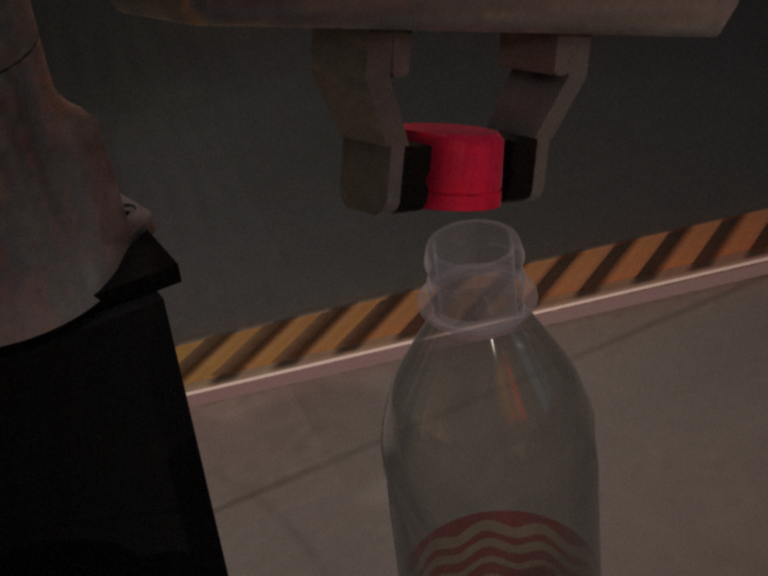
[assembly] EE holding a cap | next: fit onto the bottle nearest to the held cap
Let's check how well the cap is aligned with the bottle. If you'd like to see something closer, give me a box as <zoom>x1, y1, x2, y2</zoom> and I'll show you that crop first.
<zoom>280, 90, 520, 330</zoom>
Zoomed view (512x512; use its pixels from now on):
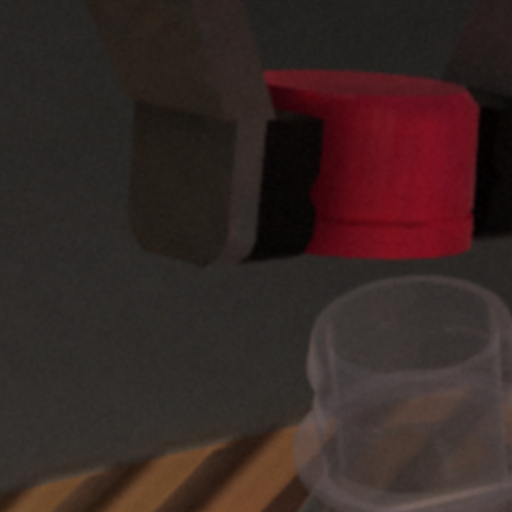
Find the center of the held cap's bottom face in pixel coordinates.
[346, 237]
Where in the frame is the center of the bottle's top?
[411, 327]
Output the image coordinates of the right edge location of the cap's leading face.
[471, 245]
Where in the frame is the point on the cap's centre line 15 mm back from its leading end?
[354, 117]
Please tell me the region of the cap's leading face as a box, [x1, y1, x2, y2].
[223, 217, 471, 258]
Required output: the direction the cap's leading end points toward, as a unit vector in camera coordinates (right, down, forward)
[-0.06, 0.97, 0.22]
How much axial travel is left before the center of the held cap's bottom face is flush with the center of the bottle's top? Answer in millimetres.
11.3 mm
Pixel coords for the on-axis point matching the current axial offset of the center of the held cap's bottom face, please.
[405, 249]
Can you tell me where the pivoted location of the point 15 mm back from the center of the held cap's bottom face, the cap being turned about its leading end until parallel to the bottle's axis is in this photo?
[336, 131]
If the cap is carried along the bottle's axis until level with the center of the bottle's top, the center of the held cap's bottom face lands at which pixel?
[354, 314]
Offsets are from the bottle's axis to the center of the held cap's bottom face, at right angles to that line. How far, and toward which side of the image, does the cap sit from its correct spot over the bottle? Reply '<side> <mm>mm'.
left 7.1mm
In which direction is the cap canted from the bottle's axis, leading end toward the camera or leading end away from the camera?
toward
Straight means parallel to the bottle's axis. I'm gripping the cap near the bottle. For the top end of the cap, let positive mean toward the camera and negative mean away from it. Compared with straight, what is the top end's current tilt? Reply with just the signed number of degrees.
-21
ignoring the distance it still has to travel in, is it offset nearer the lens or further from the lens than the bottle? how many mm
further from the lens, 4.3 mm
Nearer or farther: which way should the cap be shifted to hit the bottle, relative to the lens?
Nearer
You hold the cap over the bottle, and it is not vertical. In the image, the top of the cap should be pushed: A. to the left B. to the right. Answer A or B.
A
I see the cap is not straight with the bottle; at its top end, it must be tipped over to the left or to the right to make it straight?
It must be tipped to the left.
